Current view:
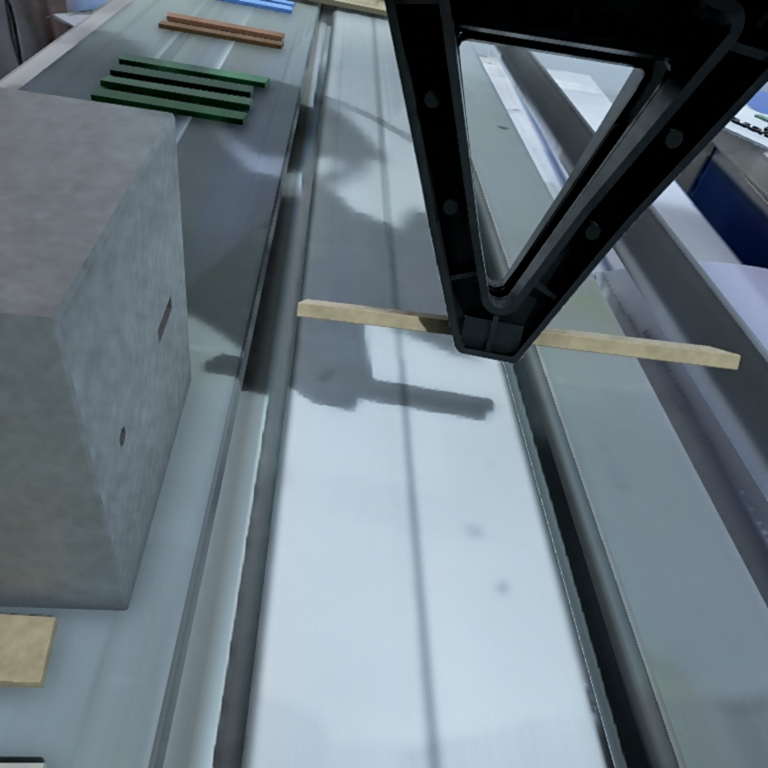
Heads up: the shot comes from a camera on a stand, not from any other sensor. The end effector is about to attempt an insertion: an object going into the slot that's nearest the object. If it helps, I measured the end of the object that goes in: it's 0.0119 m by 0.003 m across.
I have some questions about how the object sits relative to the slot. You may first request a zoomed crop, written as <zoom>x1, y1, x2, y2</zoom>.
<zoom>80, 160, 460, 540</zoom>
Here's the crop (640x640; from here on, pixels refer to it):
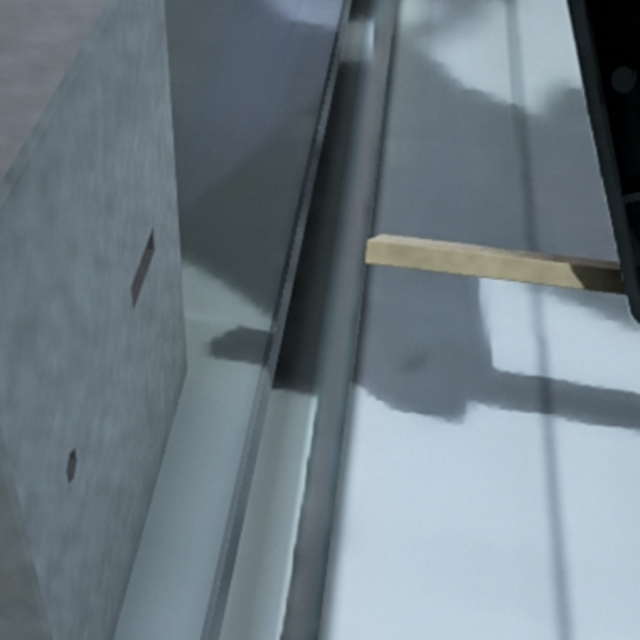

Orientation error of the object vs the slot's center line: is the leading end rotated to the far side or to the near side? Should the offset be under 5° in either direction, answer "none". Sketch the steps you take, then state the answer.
If it were straight, the object would be seen about 90° from end-on
It's seen about 77° from end-on
Its rear end leans 90 - 77 = 13° to the near side, so its leading end points to the far side
So: far side

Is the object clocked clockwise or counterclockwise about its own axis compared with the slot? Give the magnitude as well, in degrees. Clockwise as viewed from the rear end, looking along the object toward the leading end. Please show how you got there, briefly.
Across its leading end, its midline runs from [369, 259] to [371, 236]
Matched to the slot, that would run from [371, 257] to [370, 238]
So it's rolled about 31° clockwise
So: 31° clockwise

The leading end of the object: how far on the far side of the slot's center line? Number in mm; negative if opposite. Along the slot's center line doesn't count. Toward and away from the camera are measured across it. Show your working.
Leading end at [370, 247], slot at [143, 267]
Gap along the axis ≈ 29.0 mm
Pushed straight in, it lands at [141, 222]
Its miss has a component of 5.3 px to the near side
Scale that way ≈ 1.72 px/mm
Offset = 5.3 / 1.72 = 3.1 mm
So: -3.1

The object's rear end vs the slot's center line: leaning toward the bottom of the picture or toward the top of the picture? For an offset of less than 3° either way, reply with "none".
none

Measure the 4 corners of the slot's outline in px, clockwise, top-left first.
[152, 228], [154, 250], [133, 309], [131, 286]

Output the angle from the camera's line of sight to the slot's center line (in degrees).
78

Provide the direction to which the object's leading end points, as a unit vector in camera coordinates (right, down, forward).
[-0.99, -0.13, 0.08]

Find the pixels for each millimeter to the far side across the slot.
1.7
